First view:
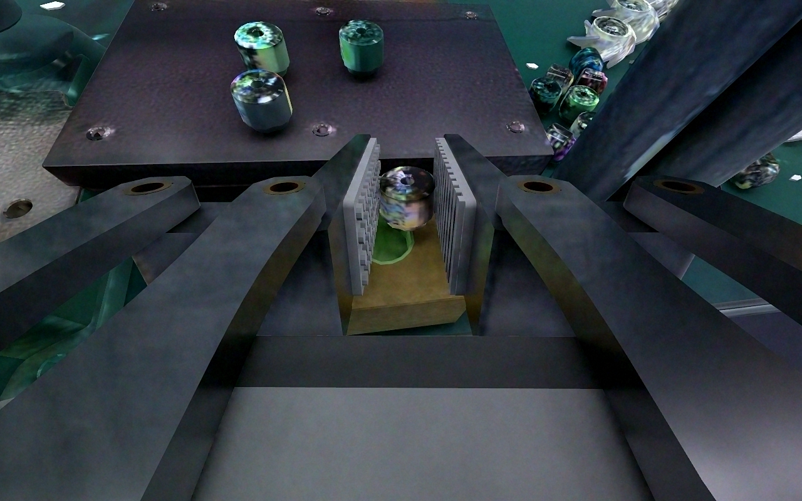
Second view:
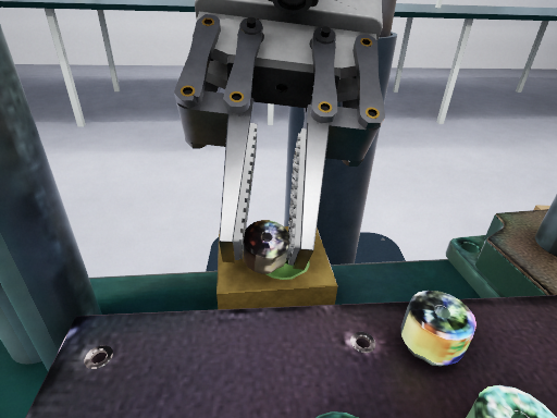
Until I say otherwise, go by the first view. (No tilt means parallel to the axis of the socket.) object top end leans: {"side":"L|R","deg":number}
{"side":"L","deg":6}

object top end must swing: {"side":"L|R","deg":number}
{"side":"R","deg":6}

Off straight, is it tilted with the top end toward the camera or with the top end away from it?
Top away

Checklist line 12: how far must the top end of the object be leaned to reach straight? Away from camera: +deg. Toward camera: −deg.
-15°

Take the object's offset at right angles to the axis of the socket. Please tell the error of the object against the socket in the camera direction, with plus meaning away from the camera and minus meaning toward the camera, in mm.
+5.3 mm

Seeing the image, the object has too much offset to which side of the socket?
The right

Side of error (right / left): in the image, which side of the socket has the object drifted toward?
Right

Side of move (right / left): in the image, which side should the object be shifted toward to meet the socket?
Left
